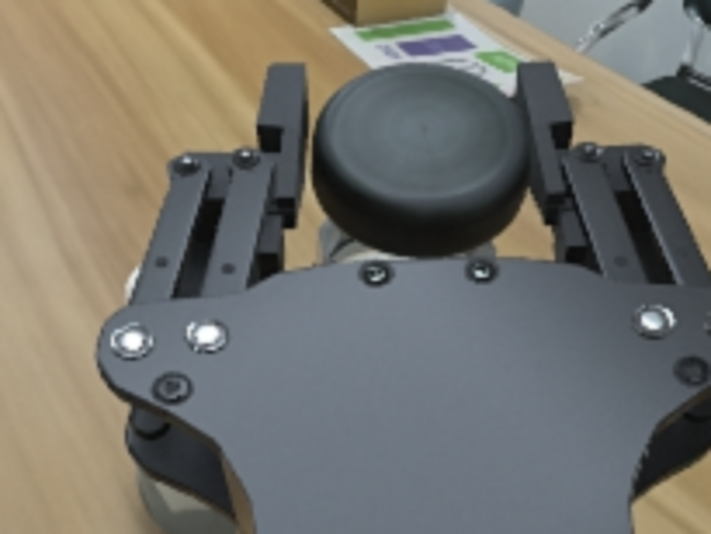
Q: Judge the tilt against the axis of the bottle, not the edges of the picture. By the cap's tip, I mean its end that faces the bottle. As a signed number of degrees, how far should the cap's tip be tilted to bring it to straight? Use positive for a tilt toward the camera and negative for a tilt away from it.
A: +17°
